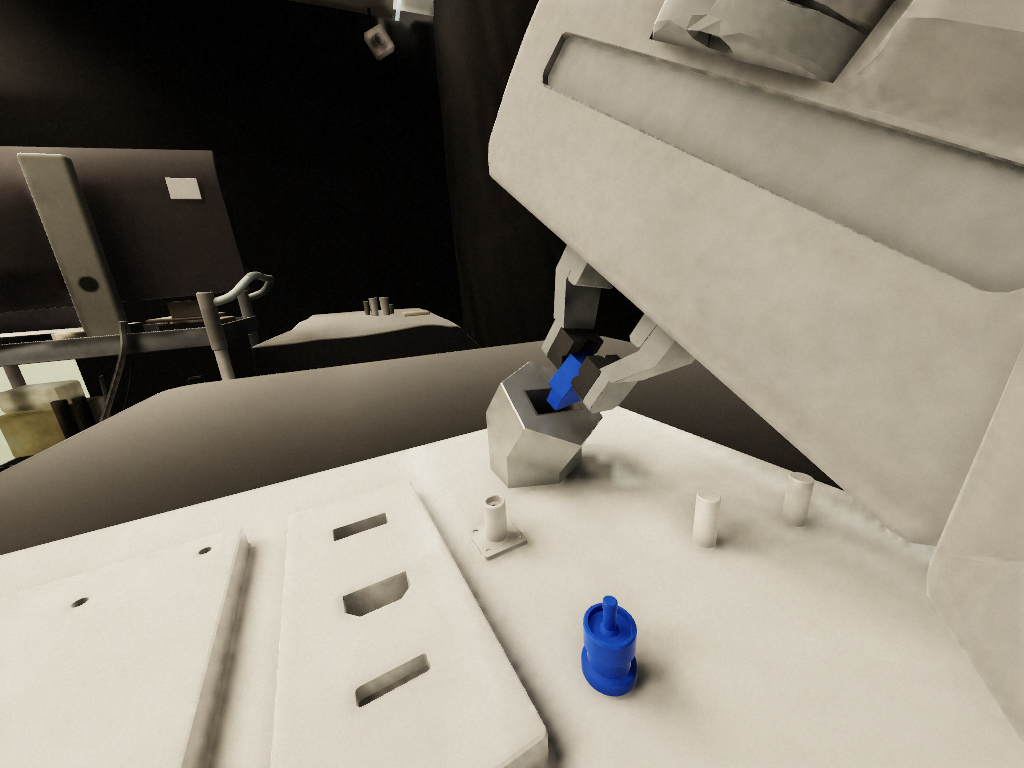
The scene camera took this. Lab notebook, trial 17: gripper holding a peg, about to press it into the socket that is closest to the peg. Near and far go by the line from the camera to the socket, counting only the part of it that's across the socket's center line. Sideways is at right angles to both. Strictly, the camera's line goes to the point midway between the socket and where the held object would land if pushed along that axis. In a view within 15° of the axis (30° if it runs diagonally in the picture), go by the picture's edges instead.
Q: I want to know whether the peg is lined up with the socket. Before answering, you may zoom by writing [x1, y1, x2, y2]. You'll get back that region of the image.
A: [500, 340, 620, 460]
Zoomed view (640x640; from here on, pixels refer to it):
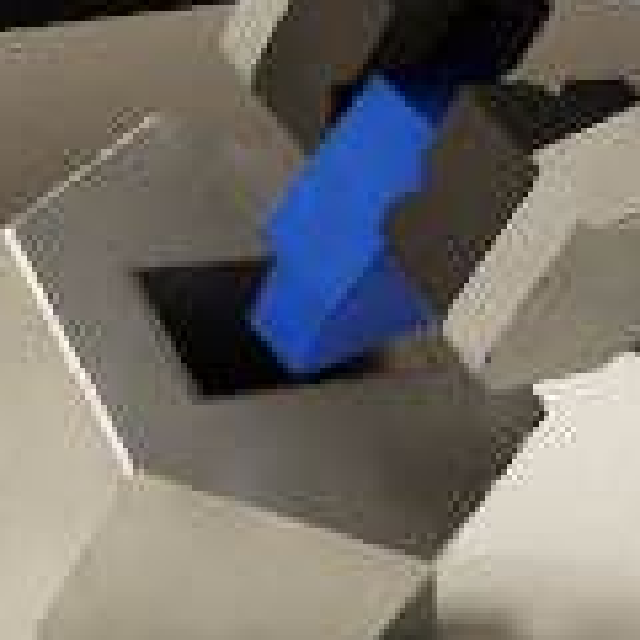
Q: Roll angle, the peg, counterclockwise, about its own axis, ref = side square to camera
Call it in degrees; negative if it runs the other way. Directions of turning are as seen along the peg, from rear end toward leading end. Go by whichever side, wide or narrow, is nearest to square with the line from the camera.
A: -31
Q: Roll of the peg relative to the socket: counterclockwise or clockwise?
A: Counterclockwise
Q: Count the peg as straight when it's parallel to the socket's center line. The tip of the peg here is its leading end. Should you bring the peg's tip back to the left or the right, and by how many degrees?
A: The left, 6°
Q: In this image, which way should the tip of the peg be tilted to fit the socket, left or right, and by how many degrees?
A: Left, 6 degrees
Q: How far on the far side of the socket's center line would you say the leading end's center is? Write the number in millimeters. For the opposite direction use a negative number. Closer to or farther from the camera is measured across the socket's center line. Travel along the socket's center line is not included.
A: -4.1
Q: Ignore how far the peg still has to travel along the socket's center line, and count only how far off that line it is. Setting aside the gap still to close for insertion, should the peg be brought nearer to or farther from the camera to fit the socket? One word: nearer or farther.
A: farther
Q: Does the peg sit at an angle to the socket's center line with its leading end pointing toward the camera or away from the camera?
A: Away
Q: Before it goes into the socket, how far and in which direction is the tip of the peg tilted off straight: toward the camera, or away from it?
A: 4° away from the camera
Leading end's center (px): [352, 317]
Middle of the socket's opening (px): [285, 319]
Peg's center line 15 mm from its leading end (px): [414, 191]
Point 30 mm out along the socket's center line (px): [445, 75]
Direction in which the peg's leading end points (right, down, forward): [-0.23, 0.70, 0.68]
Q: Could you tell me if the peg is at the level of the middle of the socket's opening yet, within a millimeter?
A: No
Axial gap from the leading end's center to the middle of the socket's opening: 7.6 mm
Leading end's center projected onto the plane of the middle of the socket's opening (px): [313, 374]
